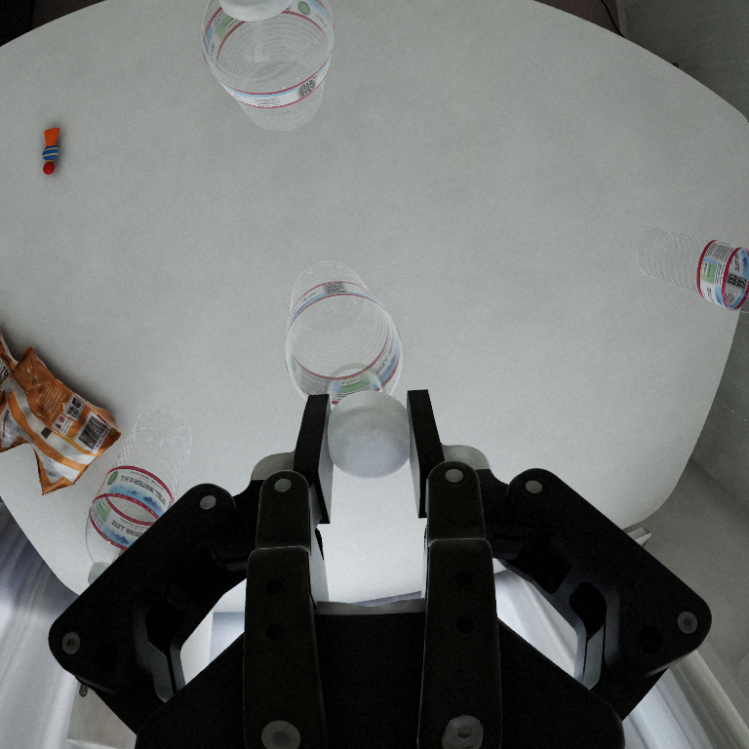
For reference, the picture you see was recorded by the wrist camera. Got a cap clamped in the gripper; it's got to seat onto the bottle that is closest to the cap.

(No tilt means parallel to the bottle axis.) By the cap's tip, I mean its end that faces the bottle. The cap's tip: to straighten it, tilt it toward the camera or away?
Toward, by 7.3°.

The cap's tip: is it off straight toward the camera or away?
Away, by 7.3°.

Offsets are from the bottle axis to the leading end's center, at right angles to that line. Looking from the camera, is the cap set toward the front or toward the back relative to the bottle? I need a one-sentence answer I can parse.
It is set toward the front.

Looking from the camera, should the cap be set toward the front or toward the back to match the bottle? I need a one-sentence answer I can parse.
It should be set toward the back.
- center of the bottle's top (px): (358, 404)
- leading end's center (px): (369, 428)
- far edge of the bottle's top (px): (365, 426)
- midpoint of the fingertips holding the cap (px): (368, 414)
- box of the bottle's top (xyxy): [331, 380, 385, 427]
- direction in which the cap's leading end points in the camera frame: [-0.01, -0.36, 0.93]
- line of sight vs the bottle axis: 31.5 deg

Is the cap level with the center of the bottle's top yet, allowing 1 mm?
no
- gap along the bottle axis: 28.5 mm
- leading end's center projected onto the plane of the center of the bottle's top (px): (357, 389)
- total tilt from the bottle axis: 11.4 deg
